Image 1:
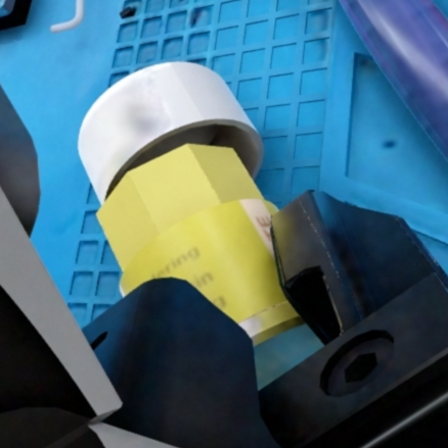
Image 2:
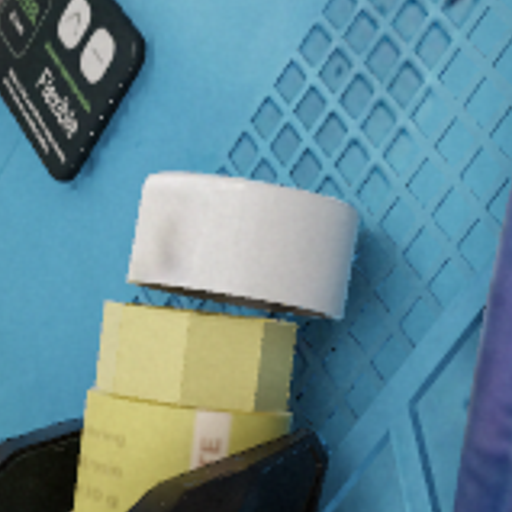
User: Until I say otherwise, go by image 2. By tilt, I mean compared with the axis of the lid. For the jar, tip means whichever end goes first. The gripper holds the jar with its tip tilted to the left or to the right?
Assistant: The tip is tilted to the left.
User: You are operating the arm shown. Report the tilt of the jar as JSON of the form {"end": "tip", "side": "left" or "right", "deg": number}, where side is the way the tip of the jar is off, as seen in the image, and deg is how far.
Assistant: {"end": "tip", "side": "left", "deg": 3}
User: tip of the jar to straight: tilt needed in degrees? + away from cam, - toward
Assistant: +4°
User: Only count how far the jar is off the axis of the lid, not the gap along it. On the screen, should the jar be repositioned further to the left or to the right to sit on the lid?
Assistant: It should be repositioned further to the right.
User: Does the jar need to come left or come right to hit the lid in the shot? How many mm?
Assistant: Right, 5.0 mm
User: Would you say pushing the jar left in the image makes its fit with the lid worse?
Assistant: Yes
